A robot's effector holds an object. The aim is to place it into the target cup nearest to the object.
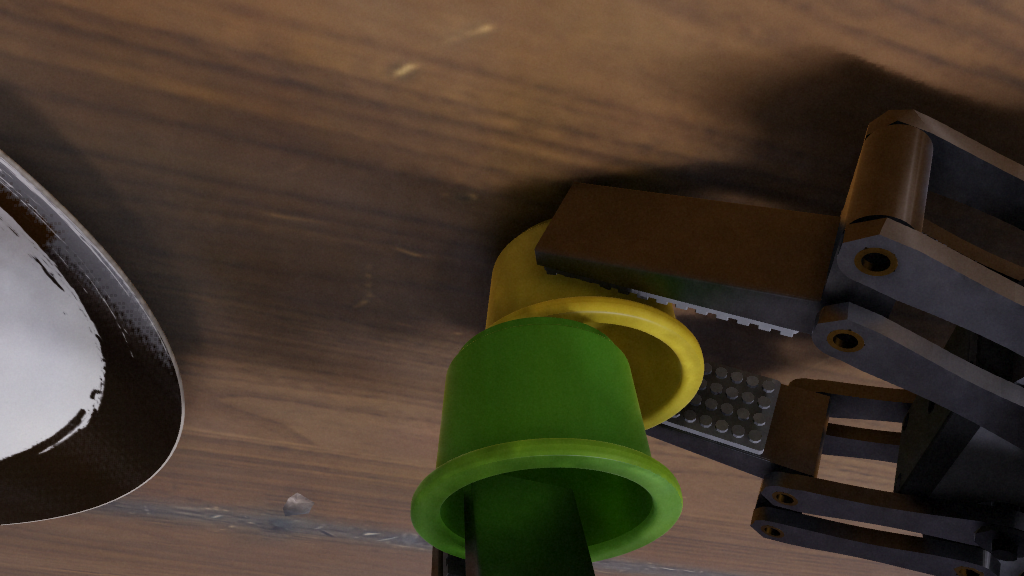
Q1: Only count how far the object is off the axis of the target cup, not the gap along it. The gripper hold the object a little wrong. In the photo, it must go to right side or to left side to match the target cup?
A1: Right side
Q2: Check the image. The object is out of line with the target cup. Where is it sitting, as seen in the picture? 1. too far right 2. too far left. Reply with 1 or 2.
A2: 2
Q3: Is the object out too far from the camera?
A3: No
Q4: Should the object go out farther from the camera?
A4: Yes
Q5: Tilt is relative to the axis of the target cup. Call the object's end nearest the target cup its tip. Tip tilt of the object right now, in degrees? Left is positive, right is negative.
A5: +2°
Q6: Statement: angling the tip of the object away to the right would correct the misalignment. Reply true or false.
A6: true
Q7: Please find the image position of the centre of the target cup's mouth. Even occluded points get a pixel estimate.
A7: (582, 384)
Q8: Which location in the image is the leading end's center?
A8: (537, 368)
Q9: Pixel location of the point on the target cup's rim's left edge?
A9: (484, 389)
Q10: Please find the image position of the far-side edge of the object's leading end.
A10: (541, 411)
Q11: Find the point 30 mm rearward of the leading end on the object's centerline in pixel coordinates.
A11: (545, 498)
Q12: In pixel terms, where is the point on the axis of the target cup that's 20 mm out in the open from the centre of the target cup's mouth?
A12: (588, 464)
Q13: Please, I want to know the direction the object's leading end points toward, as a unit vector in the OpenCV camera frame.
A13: [-0.03, -0.75, 0.66]
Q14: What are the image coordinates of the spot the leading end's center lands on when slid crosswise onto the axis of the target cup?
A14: (583, 391)
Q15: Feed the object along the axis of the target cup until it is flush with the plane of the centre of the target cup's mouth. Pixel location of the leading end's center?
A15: (537, 361)
